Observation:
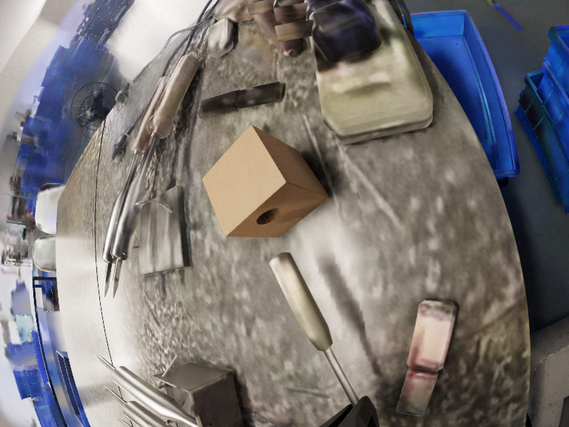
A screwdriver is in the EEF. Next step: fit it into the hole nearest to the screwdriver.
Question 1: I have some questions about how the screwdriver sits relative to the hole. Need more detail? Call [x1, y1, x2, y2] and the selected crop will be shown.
[200, 190, 370, 360]
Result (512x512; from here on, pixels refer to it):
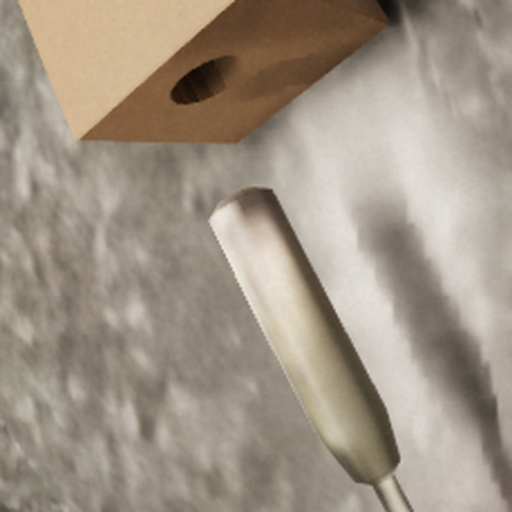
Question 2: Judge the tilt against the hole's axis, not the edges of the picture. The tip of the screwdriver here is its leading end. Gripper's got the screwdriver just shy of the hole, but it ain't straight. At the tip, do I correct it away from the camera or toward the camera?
Away
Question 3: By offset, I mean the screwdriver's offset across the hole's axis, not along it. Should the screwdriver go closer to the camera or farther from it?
Closer
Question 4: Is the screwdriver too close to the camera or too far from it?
Too far
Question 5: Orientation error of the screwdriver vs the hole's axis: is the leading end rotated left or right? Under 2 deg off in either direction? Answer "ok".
ok
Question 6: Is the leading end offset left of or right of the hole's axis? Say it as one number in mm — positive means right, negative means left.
-5.7
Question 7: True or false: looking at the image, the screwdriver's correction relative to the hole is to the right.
True
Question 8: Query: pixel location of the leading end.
(236,196)
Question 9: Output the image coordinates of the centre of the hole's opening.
(209,80)
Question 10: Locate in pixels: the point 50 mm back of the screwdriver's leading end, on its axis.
(353,423)
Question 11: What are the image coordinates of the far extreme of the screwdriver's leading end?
(239,201)
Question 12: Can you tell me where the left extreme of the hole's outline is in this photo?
(170,100)
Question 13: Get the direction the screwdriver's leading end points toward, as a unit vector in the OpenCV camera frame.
[-0.44, -0.84, 0.32]
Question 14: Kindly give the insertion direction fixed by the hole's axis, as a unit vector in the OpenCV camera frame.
[-0.45, -0.81, 0.38]
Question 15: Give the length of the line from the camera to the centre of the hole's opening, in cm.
15.0 cm
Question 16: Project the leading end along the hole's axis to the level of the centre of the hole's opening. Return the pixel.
(191,107)
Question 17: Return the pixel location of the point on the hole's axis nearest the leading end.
(258,173)
